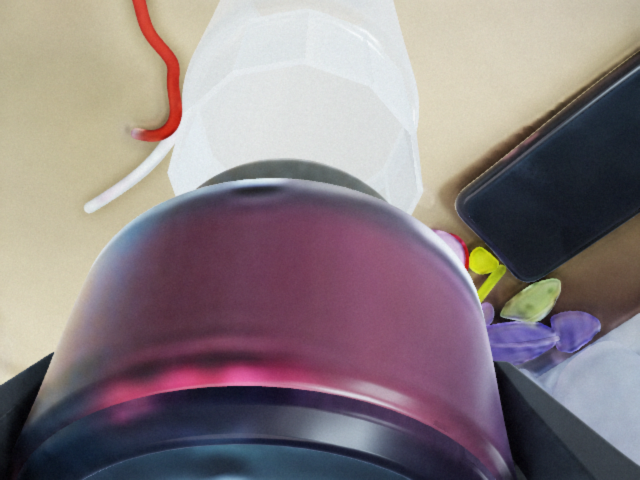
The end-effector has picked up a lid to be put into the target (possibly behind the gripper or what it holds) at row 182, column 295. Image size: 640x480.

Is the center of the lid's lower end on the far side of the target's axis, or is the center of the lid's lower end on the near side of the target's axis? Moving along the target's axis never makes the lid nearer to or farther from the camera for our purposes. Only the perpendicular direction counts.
near side
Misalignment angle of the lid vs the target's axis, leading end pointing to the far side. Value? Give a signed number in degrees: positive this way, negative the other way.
-5
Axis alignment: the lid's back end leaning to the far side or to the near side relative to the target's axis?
far side
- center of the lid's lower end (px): (290, 249)
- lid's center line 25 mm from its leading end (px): (282, 340)
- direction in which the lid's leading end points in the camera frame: [0.02, -0.63, 0.78]
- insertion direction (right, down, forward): [0.01, -0.56, 0.83]
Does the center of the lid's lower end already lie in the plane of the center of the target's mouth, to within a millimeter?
no
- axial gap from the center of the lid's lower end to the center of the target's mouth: 31 mm
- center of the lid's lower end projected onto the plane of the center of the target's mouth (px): (296, 176)
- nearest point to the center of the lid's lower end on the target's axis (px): (289, 257)
